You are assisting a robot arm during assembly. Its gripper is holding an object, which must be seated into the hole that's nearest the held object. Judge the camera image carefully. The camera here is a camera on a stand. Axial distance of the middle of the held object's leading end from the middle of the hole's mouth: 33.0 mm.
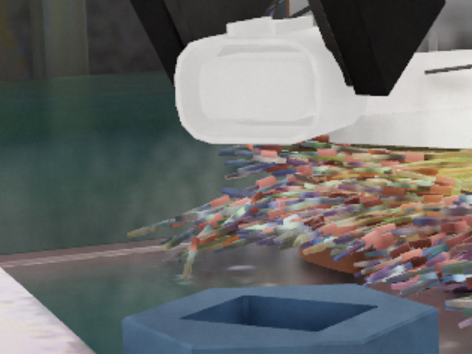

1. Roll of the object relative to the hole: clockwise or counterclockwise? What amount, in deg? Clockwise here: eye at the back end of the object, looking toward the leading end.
Counterclockwise, 7°

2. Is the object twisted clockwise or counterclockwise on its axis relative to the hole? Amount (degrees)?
Counterclockwise, 7°

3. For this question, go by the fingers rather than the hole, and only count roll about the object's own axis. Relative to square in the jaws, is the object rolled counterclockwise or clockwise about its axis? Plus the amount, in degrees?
Counterclockwise, 8°

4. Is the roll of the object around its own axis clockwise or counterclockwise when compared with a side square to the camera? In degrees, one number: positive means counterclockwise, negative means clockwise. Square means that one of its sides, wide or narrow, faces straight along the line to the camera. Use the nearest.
-25

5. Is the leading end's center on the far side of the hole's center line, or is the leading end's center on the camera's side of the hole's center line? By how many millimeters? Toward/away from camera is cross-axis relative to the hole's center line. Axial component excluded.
Far side, 2.4 mm

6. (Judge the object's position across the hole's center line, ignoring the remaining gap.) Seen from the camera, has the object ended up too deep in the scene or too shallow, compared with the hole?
Too deep

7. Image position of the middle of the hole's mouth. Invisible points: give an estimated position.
(279, 312)

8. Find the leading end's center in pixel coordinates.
(275, 135)

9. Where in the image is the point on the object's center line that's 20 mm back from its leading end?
(270, 28)

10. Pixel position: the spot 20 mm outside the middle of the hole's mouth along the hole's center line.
(275, 207)

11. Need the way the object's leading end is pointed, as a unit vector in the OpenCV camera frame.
[0.05, 0.98, 0.17]

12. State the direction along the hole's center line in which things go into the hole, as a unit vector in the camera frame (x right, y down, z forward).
[0.04, 0.99, 0.16]

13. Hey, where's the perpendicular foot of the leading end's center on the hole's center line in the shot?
(272, 137)

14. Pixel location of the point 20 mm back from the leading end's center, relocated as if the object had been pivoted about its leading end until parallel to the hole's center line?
(271, 28)

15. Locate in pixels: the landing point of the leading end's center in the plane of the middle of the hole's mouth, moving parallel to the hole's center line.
(282, 309)
